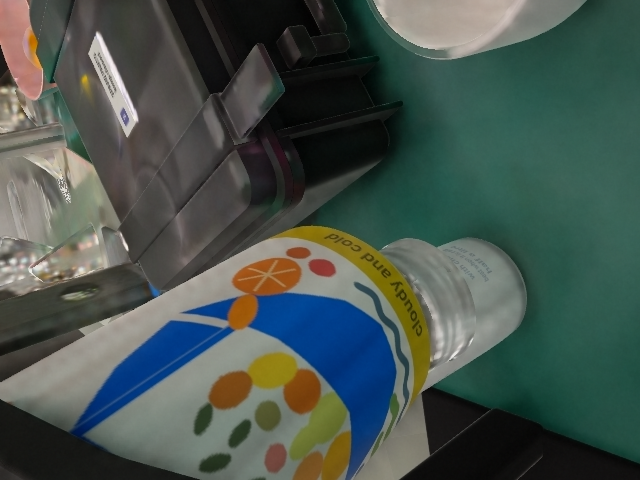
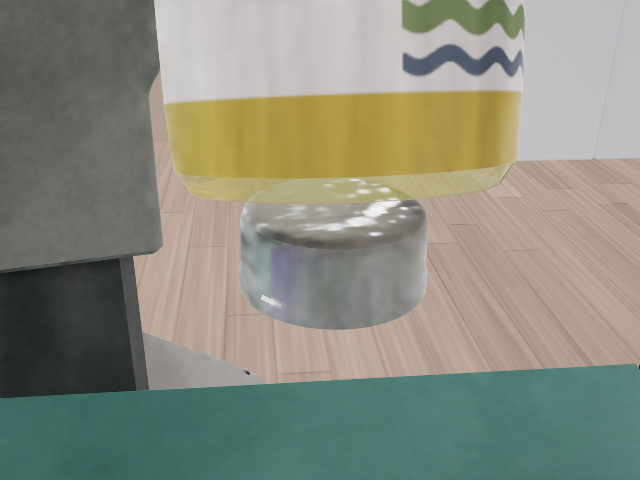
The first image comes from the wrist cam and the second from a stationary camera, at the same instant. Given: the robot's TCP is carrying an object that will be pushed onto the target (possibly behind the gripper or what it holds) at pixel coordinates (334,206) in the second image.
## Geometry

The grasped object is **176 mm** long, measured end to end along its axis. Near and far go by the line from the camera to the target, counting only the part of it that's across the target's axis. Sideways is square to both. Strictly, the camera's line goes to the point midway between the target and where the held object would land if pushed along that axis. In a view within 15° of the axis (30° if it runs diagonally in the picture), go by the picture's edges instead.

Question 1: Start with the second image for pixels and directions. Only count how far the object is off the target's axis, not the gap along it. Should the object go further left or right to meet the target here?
left
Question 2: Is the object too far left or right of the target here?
right
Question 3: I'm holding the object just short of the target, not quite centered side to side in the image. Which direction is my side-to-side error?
Rightward.
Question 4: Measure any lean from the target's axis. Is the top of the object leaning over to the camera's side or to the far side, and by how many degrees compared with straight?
To the far side, 15 degrees.
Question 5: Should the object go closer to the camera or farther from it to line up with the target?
Farther
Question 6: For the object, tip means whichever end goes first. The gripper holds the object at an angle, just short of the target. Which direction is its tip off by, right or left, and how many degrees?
Right, 3 degrees
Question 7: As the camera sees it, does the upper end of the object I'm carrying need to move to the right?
Yes
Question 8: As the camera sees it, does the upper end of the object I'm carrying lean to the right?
No
